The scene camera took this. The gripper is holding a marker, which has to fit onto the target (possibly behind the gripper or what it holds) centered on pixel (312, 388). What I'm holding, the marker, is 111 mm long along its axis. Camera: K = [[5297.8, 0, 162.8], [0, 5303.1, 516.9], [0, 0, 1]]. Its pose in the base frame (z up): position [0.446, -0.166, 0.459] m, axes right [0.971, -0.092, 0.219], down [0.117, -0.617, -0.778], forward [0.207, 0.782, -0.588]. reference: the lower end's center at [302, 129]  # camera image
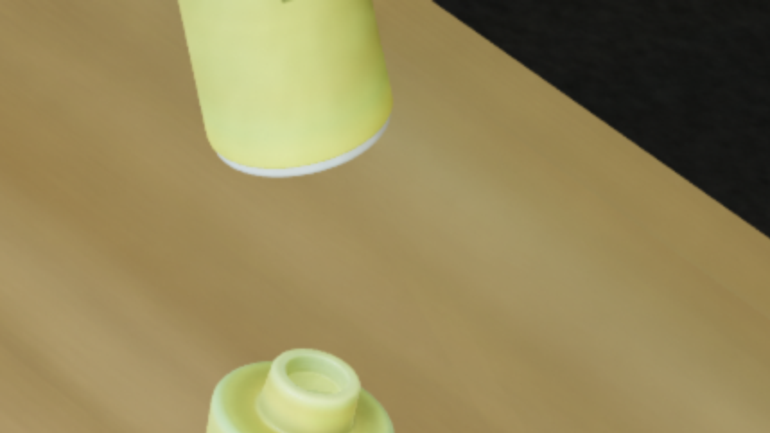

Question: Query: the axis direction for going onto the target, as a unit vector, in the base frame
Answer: [0.00, 0.00, -1.00]

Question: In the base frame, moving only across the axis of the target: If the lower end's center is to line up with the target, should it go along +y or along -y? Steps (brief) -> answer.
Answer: Move right ≈ 8.0 mm, along [0.96, -0.27, 0.00]
Move to the far side ≈ -5.6 mm, along [0.27, 0.96, 0.00]
y: 8.0 × -0.27 + -5.6 × 0.96 = -7.5 mm
Answer: -y

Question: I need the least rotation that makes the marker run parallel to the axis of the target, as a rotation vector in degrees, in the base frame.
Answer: [4, 24, 0]

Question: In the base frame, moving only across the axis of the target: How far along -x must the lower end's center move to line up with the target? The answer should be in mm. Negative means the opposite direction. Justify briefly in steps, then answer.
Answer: Move right ≈ 8.0 mm, along [0.96, -0.27, 0.00]
Move to the far side ≈ -5.6 mm, along [0.27, 0.96, 0.00]
x: 8.0 × 0.96 + -5.6 × 0.27 = 6.2 mm
Answer: -6.2

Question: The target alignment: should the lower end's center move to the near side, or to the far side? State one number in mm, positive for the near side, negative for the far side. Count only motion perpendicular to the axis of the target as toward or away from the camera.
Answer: 5.6

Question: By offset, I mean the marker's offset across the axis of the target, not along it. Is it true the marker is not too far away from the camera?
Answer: No

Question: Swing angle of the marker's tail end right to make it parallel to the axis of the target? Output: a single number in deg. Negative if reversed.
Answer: 24

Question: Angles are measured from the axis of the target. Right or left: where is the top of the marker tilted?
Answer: left

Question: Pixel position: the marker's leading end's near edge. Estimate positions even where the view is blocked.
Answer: [288, 181]

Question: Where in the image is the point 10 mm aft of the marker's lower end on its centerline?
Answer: [283, 41]

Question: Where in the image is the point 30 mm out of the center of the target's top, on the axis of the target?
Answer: [387, 138]

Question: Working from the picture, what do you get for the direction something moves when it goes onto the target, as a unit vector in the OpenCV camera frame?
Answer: [-0.22, 0.78, 0.59]

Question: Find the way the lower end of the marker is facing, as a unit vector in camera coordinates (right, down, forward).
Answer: [0.20, 0.80, 0.57]

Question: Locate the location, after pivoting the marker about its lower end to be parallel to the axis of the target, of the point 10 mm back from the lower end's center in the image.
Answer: [327, 43]

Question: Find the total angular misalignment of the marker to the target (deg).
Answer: 24°
